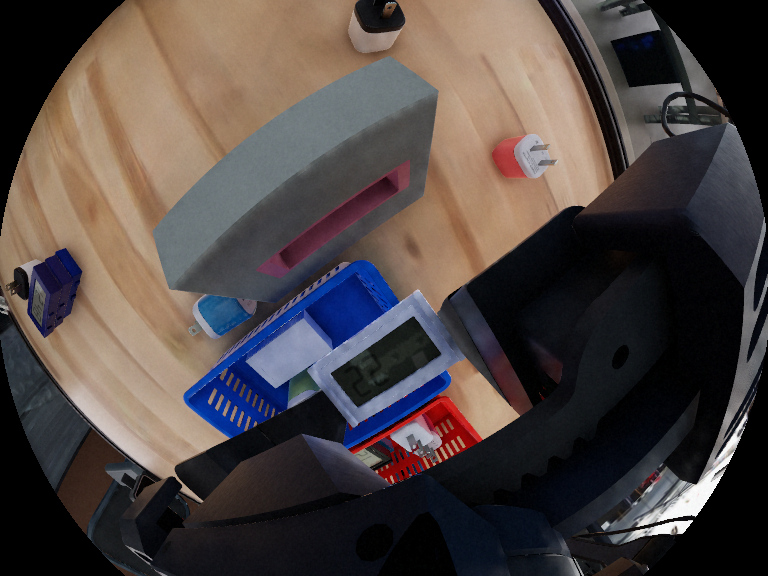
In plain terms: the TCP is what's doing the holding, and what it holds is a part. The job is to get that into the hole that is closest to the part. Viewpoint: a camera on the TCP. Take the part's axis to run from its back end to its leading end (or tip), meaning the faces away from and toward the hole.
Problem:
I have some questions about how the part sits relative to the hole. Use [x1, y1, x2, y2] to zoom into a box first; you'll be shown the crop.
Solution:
[140, 100, 460, 420]
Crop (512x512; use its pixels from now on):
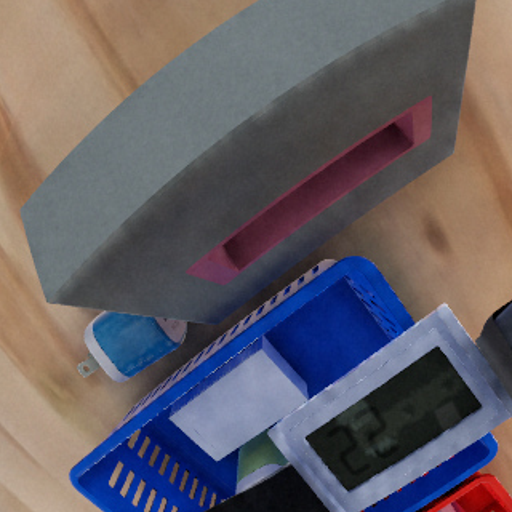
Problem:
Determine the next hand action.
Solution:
Swing the part's back end 6° closer to the camera, pivoting on its leading end. Roll it 7° clockwise, as seen from its back end. Shift the part 1.8 cm right and 0.9 cm closer to the camera. Then slide it straight in.
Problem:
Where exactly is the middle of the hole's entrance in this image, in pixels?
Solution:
(316, 194)
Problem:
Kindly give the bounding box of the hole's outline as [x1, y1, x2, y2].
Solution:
[205, 110, 413, 272]
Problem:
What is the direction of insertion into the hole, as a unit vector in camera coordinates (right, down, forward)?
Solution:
[-0.58, -0.80, 0.13]
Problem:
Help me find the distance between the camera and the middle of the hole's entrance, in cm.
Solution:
11.5 cm
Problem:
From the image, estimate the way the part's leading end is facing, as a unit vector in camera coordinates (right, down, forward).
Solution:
[-0.59, -0.81, 0.03]
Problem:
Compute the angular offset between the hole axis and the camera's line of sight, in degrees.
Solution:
65°
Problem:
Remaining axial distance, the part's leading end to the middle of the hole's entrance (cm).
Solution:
4.3 cm
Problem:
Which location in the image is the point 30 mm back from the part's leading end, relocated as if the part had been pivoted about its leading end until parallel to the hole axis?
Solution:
(421, 459)
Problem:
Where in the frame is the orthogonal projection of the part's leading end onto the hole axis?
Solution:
(411, 326)
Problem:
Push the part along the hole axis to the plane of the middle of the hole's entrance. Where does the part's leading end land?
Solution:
(269, 242)
